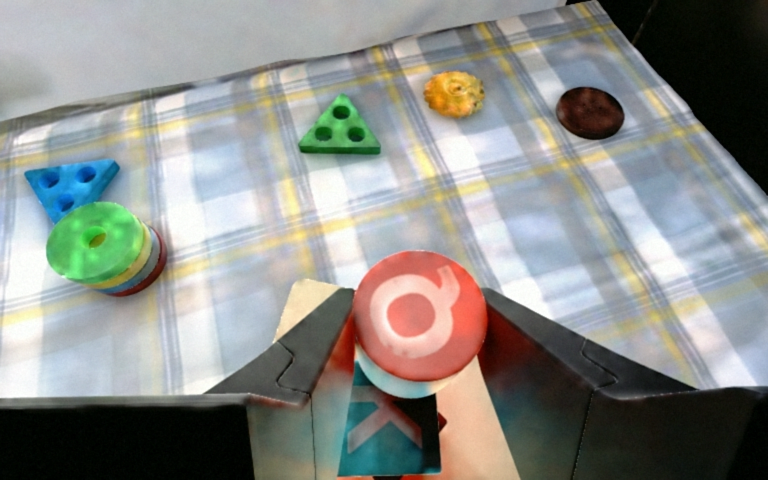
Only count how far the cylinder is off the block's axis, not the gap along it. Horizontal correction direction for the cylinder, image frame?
left
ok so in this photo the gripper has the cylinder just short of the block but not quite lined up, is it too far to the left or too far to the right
too far to the right
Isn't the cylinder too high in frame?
Yes
